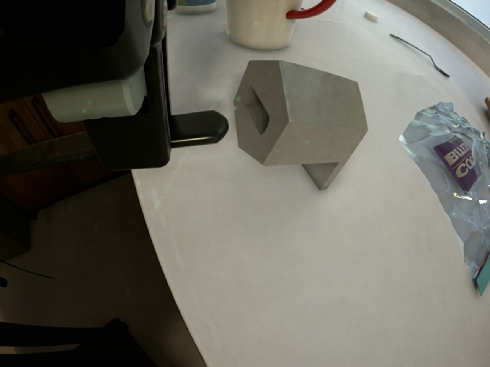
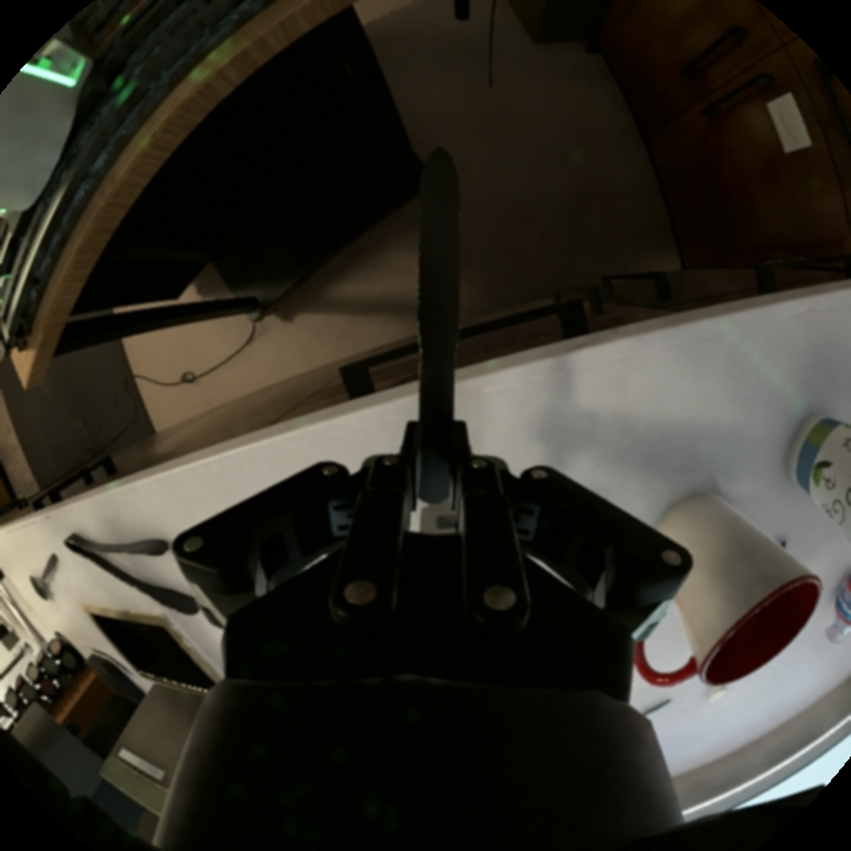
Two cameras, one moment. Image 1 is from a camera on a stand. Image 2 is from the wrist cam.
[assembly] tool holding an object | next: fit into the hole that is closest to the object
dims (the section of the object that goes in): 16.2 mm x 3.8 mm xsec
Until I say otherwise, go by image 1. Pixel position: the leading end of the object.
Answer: [228, 124]
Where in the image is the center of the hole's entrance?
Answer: [255, 109]
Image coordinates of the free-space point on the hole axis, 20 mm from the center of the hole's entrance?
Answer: [202, 106]
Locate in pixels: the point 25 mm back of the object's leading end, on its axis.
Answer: [151, 133]
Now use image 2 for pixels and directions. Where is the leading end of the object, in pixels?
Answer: [434, 504]
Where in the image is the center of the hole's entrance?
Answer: [457, 521]
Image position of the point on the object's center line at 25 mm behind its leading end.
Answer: [435, 453]
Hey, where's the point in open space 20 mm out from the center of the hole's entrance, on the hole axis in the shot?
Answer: [451, 491]
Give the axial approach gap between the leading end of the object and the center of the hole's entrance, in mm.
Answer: 13 mm
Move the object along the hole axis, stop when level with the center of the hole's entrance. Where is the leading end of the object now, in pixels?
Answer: [438, 522]
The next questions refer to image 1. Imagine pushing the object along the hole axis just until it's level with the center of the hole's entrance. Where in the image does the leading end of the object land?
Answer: [264, 125]
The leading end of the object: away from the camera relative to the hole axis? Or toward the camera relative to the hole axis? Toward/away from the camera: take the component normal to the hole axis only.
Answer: Toward
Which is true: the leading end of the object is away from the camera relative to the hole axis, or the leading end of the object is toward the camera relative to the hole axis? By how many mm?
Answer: Toward, 7 mm
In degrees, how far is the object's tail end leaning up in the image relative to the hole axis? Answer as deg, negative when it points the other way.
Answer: -6.9
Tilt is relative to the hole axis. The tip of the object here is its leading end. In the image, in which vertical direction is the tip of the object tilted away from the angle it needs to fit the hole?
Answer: Up
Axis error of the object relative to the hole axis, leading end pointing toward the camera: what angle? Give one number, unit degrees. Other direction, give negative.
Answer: 18.7
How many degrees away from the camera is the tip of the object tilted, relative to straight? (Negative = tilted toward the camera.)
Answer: -18.7°
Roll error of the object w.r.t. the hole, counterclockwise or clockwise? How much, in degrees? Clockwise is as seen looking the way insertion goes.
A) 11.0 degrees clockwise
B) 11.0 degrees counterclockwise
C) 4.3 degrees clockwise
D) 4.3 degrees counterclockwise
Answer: B
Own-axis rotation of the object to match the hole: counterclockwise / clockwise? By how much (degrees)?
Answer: Clockwise, 11.0 degrees
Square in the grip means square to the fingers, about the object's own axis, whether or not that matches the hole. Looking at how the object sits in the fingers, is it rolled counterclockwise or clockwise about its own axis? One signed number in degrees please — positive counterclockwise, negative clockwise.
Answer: 8.7
